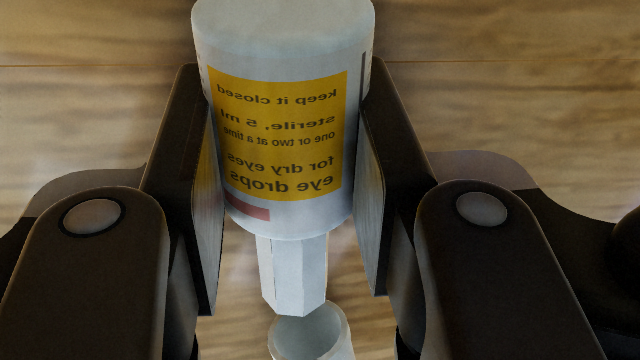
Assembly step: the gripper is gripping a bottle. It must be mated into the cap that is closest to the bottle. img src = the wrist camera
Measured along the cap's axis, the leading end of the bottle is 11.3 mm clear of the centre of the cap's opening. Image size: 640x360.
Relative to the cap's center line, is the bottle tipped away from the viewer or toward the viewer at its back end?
toward

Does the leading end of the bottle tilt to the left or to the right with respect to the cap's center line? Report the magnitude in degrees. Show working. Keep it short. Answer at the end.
Leading end at (295, 288)
50 mm back along its center line: (287, 95)
If it were straight, that would be at (219, 89)
The difference has a component of 58.5 px to the right
At about 6.16 px/mm, that's 58.5 / 6.16 = 9.5 mm
Its back end leans asin(9.5 / 50) = 11° that way, so its leading end points to the left
Final answer: 11° left

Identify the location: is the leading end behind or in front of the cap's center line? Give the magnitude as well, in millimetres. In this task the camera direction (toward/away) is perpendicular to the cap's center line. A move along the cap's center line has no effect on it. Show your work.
Leading end at (295, 288), cap at (306, 330)
Gap along the axis ≈ 11.3 mm
Pushed straight in, it lands at (307, 320)
Its miss has a component of 9.3 px away from the viewer
Scale that way ≈ 3.35 px/mm
Offset = 9.3 / 3.35 = 2.8 mm
Final answer: 2.8 mm behind

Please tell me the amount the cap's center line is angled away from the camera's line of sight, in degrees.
39

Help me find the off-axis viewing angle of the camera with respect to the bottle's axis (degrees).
36

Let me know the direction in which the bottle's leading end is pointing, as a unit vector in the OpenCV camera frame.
[-0.01, 0.76, 0.65]

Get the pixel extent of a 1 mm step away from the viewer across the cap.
3.4
